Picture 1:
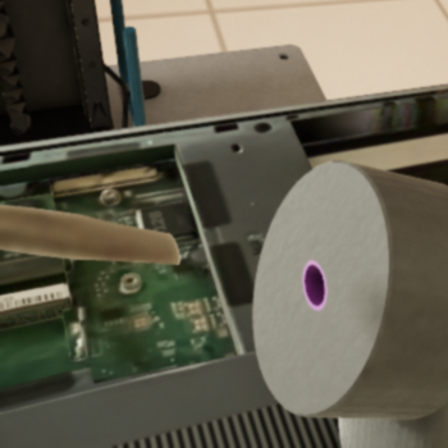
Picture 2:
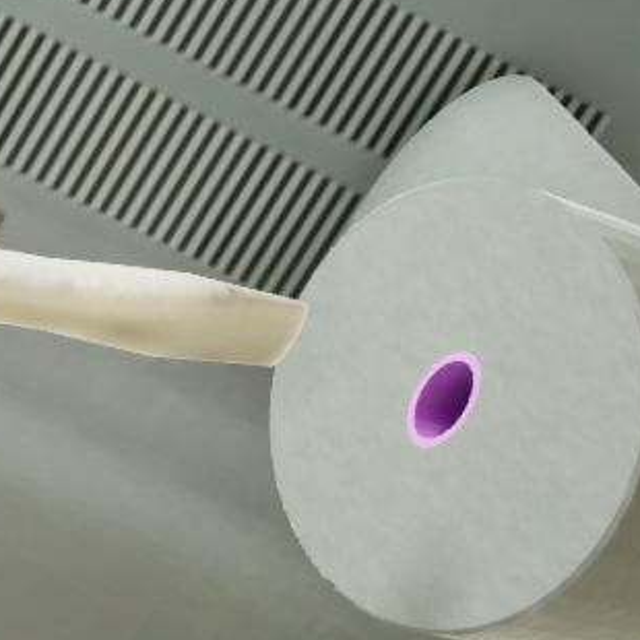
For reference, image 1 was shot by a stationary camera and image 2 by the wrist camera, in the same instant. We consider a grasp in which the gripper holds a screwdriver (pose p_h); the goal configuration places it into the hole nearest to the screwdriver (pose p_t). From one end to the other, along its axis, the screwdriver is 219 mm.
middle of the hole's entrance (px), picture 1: (314, 285)
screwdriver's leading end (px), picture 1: (174, 249)
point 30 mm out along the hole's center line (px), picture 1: (161, 265)
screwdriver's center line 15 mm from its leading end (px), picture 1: (89, 238)
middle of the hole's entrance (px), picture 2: (443, 399)
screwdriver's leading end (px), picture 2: (289, 334)
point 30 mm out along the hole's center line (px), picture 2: (248, 346)
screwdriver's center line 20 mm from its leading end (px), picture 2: (143, 312)
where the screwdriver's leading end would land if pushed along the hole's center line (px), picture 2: (468, 385)
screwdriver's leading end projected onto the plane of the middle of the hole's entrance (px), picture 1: (313, 268)
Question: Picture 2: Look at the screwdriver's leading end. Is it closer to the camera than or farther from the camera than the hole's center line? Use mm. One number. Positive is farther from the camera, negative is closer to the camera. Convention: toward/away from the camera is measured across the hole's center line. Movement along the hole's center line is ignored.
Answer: -2.6
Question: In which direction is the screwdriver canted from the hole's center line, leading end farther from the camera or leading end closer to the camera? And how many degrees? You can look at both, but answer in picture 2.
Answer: 1 deg farther
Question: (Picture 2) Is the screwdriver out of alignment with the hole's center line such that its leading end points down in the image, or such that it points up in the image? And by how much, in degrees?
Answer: 5 deg up
